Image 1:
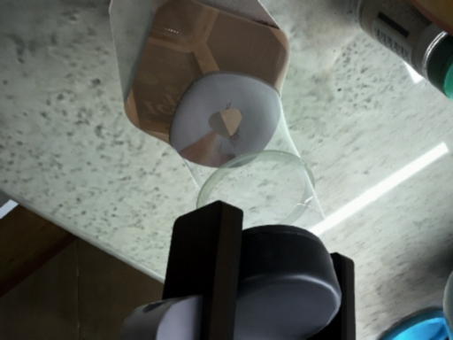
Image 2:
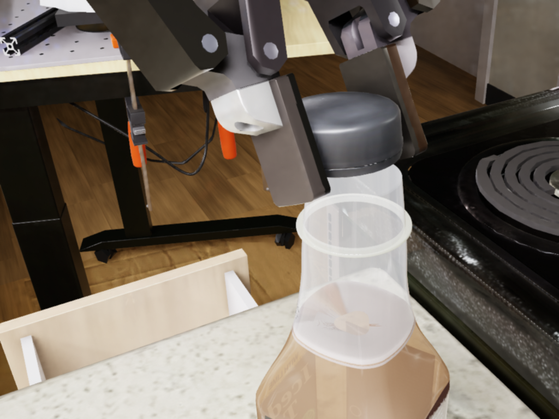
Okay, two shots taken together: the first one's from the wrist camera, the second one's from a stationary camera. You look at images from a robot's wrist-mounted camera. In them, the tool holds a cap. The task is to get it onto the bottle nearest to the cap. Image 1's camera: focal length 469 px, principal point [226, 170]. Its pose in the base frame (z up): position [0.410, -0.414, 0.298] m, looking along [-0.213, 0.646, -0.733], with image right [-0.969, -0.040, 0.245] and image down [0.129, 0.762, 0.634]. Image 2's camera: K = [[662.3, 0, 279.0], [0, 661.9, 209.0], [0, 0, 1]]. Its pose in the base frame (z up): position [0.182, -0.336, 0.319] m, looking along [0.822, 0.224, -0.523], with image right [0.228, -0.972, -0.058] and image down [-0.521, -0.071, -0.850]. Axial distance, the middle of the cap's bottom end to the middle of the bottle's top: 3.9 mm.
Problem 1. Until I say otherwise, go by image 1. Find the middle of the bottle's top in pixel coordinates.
[278, 243]
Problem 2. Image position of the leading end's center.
[260, 268]
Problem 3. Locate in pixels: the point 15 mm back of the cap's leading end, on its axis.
[271, 315]
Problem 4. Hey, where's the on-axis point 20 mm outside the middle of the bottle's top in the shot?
[303, 301]
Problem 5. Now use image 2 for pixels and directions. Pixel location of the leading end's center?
[340, 154]
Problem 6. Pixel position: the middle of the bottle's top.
[354, 174]
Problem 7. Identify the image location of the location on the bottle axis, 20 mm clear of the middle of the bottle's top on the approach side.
[354, 117]
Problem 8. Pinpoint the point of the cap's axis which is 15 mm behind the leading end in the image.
[339, 110]
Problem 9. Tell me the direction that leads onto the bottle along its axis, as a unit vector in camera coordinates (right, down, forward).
[0.06, 0.85, 0.52]
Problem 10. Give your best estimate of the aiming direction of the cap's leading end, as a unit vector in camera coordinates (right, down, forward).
[0.08, 0.90, 0.44]
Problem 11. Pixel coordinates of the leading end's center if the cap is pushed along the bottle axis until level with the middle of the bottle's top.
[341, 164]
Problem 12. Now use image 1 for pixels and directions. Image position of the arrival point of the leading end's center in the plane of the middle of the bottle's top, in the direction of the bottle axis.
[256, 258]
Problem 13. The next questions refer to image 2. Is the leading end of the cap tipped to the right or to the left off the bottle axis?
Right
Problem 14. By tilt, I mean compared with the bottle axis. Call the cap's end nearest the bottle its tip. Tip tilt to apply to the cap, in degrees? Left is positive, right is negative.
+2°
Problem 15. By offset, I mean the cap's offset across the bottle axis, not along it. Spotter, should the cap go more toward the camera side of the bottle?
Yes
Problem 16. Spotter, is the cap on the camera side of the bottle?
No
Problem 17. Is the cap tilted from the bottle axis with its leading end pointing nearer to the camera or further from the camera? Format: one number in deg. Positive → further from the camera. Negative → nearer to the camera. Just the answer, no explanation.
-5
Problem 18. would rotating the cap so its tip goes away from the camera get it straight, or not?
yes
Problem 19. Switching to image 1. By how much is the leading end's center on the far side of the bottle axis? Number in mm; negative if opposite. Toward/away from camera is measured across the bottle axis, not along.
2.8
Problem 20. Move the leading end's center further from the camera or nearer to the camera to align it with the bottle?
Nearer
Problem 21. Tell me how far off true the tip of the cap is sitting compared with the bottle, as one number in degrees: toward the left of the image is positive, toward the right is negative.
-6°
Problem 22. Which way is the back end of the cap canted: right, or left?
It's canted left.
